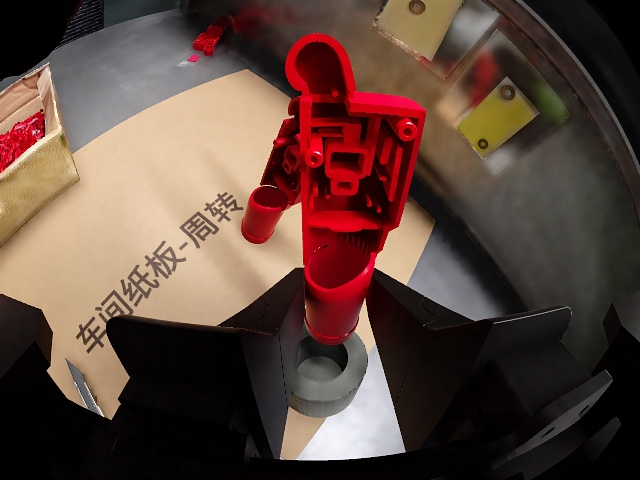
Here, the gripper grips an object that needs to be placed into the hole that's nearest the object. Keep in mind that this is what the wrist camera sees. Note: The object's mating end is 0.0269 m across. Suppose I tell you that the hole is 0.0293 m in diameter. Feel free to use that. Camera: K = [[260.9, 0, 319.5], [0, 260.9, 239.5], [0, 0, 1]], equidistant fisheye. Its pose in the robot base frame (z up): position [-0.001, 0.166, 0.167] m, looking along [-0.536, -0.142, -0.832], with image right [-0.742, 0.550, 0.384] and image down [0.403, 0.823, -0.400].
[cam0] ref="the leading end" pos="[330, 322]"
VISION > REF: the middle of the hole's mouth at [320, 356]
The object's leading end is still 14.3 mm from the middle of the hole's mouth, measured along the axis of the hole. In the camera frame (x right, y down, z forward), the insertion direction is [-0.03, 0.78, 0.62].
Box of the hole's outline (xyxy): [293, 333, 348, 381]
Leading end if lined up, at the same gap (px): [321, 344]
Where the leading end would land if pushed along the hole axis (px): [329, 336]
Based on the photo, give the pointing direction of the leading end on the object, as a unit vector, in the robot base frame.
[-0.08, 0.46, -0.88]
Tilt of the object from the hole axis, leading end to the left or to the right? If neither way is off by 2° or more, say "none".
none
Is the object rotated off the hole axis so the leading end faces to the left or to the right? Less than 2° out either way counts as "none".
none
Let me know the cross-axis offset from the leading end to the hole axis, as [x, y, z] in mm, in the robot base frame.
[12.3, 5.3, 3.4]
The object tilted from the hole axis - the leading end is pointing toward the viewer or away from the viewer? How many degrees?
7° away
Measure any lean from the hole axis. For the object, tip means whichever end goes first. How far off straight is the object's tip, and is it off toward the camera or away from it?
7°, away from the camera
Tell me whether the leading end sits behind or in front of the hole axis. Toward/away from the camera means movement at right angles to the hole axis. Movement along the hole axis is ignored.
Behind
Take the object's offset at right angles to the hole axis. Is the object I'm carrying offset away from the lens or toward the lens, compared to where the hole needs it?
It's offset away from the lens.
